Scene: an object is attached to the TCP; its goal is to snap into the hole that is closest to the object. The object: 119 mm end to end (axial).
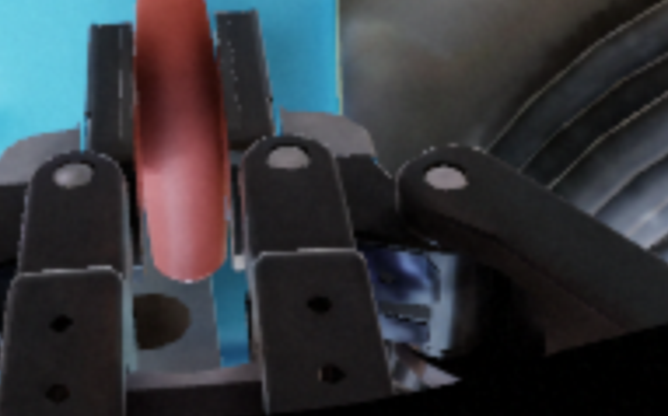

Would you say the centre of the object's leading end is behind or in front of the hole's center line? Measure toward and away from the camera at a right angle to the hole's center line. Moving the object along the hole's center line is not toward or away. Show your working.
Leading end at x=190, y=267, hole at x=146, y=320
Gap along the axis ≈ 11.9 mm
Pushed straight in, it lands at x=194, y=328
Its miss has a component of 12.2 px toward the viewer
Scale that way ≈ 3.75 px/mm
Offset = 12.2 / 3.75 = 3.3 mm
Answer: In front
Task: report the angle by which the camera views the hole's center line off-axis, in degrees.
54°
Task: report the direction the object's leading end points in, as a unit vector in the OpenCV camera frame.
[0.06, 0.95, 0.31]
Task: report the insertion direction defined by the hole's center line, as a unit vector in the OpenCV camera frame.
[0.06, 0.94, 0.32]
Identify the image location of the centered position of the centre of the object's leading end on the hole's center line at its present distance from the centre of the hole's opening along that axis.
x=141, y=260
